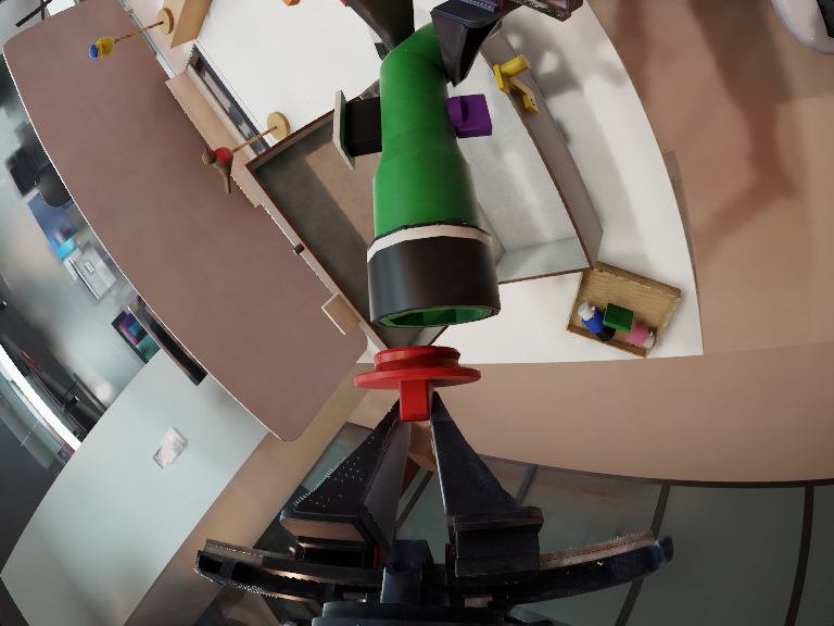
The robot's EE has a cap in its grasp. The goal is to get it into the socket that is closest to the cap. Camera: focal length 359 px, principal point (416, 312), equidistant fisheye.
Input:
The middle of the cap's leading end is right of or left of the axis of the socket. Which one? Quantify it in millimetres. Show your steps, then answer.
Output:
Leading end at (416, 354), socket at (436, 318)
Gap along the axis ≈ 16.0 mm
Pushed straight in, it lands at (413, 320)
Its miss has a component of 22.5 px left
Scale that way ≈ 2.12 px/mm
Offset = 22.5 / 2.12 = 10.6 mm
Answer: left, 10.6 mm
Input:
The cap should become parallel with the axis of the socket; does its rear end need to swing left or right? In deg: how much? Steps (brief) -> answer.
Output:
Leading end at (416, 354)
30 mm back along its center line: (420, 418)
If it were straight, that would be at (421, 418)
The difference has a component of 1.3 px left
At about 2.18 px/mm, that's 1.3 / 2.18 = 0.6 mm
Its rear end leans asin(0.6 / 30) = 1° that way, so its leading end points right
Answer: right, 1°
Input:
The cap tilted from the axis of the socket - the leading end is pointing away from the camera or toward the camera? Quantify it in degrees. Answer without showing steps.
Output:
away, 7°
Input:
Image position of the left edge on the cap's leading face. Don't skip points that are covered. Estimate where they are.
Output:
(372, 356)
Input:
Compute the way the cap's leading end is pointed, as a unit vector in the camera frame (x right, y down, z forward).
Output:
[-0.05, -0.96, 0.29]
